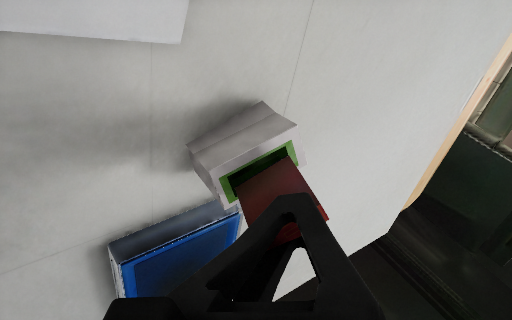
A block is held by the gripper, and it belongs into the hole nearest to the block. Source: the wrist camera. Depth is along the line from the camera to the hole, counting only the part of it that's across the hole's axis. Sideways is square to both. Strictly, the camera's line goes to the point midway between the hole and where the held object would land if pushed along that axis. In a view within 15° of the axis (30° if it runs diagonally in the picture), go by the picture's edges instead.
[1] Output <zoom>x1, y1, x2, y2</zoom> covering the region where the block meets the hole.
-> <zoom>170, 110, 340, 280</zoom>
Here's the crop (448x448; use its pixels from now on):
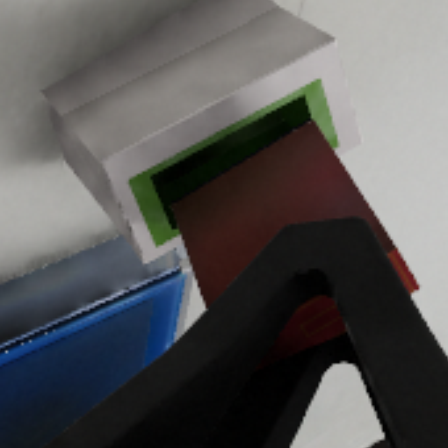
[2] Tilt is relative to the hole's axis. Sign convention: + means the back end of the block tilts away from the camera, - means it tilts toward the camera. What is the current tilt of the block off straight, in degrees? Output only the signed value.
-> -3.7
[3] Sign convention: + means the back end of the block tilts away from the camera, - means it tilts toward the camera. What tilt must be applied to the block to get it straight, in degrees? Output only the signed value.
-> +3.7
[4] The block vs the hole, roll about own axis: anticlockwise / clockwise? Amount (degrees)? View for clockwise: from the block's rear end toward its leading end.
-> anticlockwise, 12.2 degrees
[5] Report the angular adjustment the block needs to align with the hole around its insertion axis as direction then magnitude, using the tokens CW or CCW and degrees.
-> CW 12.2
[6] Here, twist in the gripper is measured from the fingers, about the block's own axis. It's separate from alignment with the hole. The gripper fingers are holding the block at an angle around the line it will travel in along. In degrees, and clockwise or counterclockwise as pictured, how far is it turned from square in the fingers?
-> 11.1 degrees, counterclockwise
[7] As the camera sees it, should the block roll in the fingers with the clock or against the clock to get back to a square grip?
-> with the clock
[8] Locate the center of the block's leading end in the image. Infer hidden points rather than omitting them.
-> (251, 177)
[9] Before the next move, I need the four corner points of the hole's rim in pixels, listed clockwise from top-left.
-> (149, 176), (304, 93), (320, 149), (172, 231)
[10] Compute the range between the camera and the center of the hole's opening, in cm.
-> 20.0 cm
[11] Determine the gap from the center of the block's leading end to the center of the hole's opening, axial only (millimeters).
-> 7.4 mm
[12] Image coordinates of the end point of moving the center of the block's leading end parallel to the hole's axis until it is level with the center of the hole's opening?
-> (235, 162)
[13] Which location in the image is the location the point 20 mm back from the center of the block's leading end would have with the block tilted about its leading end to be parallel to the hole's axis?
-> (302, 223)
